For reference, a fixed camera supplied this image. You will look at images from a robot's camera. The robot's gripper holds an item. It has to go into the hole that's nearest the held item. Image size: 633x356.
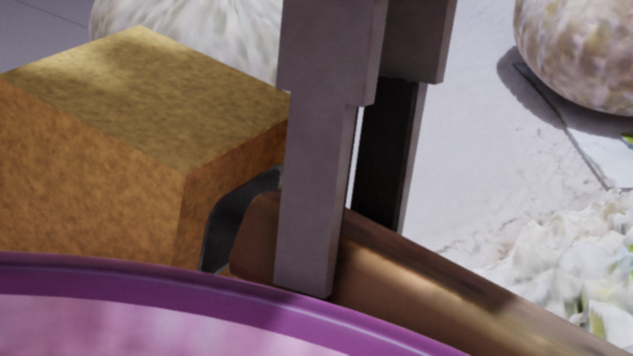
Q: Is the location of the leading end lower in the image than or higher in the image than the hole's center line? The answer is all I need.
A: higher
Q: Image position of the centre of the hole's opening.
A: (241,221)
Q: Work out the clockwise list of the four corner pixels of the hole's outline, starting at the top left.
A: (212,206), (283,162), (267,235), (197,284)
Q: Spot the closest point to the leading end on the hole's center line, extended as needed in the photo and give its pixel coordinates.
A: (257,230)
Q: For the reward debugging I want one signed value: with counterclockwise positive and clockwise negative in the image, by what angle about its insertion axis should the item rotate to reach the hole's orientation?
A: 17°
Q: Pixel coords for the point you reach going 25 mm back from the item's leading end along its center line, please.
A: (346,268)
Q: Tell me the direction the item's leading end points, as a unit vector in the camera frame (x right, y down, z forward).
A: [-0.84, -0.42, 0.34]
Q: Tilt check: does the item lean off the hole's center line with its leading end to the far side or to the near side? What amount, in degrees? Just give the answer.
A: 1 degree to the near side
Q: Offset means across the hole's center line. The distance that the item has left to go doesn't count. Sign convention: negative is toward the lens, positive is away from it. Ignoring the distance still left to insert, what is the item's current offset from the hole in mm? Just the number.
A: 1.8
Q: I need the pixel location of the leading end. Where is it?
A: (263,225)
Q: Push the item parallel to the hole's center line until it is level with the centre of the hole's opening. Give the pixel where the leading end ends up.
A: (247,217)
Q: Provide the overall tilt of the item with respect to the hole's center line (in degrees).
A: 1
